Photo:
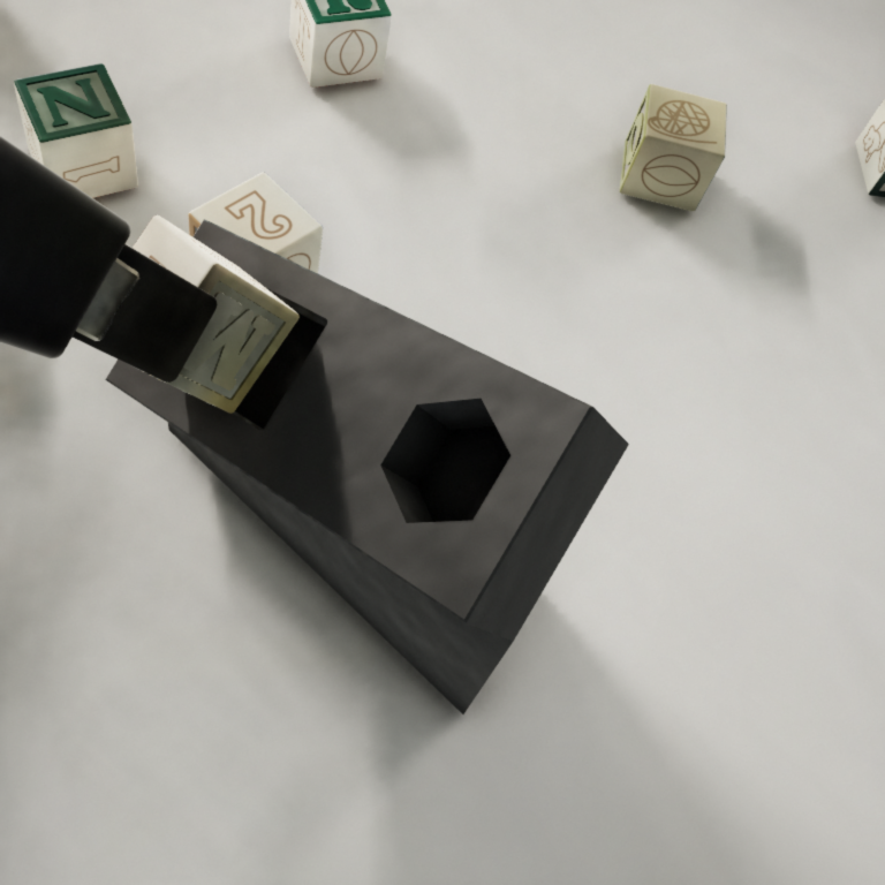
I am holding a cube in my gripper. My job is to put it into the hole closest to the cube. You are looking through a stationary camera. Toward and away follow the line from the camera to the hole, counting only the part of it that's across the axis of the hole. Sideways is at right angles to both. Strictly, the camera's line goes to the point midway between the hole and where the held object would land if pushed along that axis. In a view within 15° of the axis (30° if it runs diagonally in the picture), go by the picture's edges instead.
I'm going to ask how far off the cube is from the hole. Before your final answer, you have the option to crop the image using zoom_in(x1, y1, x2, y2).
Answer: zoom_in(70, 220, 360, 510)
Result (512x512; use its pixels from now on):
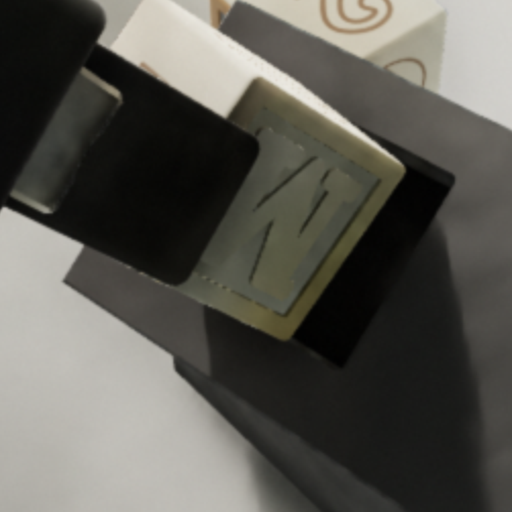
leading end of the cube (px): (294, 210)
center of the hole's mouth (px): (323, 231)
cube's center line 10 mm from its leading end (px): (245, 182)
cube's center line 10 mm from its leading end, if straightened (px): (250, 182)
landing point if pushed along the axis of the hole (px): (307, 218)
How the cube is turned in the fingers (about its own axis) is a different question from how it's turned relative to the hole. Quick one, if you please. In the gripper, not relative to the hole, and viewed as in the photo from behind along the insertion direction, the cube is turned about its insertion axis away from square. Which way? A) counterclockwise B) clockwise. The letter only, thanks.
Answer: B
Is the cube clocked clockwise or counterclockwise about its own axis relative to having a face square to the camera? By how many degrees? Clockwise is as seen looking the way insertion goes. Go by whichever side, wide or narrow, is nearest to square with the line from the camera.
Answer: 8° clockwise
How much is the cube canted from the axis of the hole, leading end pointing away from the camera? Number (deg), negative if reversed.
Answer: -5
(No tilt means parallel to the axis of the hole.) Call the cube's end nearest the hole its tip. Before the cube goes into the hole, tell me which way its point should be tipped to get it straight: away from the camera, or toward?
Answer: Away
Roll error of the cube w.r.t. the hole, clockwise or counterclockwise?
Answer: clockwise
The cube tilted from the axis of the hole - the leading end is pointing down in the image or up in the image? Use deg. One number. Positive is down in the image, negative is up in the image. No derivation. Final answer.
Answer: -2
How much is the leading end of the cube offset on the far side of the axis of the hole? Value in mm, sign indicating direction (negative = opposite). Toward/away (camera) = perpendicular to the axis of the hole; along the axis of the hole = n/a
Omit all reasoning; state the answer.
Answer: 4.1
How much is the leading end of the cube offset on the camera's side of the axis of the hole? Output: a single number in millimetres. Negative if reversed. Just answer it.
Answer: -4.1
